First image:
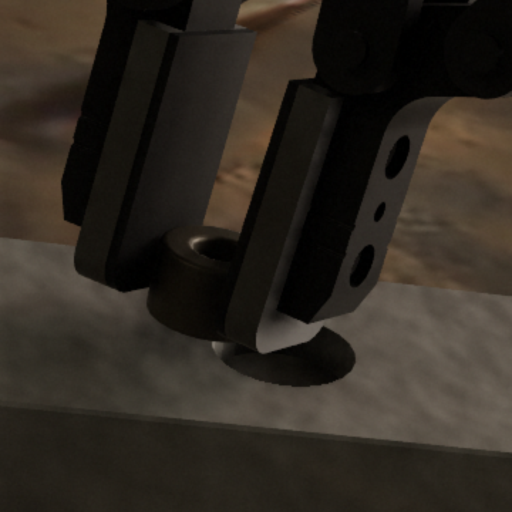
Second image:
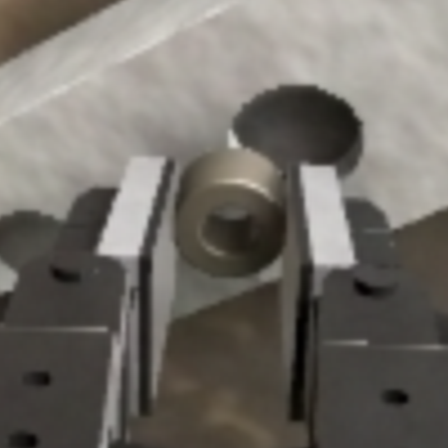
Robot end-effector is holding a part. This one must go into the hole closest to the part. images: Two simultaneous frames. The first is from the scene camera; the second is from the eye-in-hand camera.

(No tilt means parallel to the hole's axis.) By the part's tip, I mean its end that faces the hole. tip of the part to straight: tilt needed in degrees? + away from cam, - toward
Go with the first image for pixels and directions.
+5°
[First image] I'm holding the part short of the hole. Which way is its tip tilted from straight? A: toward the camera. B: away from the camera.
A
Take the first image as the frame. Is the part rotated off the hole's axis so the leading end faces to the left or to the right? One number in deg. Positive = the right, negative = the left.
-4
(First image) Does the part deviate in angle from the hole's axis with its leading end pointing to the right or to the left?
Left
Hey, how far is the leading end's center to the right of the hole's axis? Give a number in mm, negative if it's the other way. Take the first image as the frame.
-12
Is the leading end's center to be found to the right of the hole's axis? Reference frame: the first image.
No
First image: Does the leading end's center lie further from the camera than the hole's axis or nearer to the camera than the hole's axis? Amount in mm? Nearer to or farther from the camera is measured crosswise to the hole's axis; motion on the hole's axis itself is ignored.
Nearer, 2 mm
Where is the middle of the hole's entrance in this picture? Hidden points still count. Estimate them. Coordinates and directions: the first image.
(284, 349)
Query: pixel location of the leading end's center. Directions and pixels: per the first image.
(205, 317)
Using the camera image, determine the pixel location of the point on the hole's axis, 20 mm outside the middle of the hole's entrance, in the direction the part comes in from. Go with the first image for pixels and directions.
(305, 225)
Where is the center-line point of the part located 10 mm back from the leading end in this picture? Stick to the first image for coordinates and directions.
(220, 253)
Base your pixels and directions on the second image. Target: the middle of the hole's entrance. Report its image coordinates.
(296, 142)
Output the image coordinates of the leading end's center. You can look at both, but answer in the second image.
(231, 194)
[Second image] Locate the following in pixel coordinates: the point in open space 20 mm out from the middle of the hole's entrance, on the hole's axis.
(296, 223)
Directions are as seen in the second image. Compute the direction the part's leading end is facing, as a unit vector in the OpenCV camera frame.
[0.00, -0.41, 0.91]
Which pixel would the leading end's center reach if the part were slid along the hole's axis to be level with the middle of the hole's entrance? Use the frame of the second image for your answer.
(233, 178)
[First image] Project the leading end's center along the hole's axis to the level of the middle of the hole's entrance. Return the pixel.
(201, 344)
